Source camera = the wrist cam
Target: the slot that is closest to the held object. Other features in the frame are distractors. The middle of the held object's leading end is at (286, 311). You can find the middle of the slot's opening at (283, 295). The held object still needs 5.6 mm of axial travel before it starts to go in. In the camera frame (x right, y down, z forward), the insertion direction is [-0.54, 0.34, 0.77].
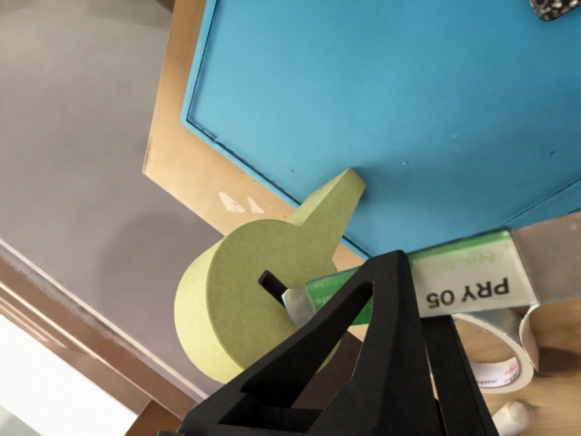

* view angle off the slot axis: 34 degrees
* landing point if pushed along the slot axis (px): (280, 313)
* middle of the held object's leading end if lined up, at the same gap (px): (289, 292)

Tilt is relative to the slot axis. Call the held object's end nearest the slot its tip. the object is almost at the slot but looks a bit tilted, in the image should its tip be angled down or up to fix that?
its tip should be angled down.

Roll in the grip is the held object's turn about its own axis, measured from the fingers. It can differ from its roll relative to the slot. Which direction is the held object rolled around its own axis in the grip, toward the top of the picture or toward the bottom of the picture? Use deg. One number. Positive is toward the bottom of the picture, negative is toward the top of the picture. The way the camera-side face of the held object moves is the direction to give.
-26

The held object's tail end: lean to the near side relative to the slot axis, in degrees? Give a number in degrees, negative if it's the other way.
-7

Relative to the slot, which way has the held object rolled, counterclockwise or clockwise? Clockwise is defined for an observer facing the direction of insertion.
clockwise

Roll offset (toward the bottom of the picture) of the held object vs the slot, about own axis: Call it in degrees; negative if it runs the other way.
-22

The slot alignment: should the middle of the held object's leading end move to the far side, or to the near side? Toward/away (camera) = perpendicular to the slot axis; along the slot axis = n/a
far side
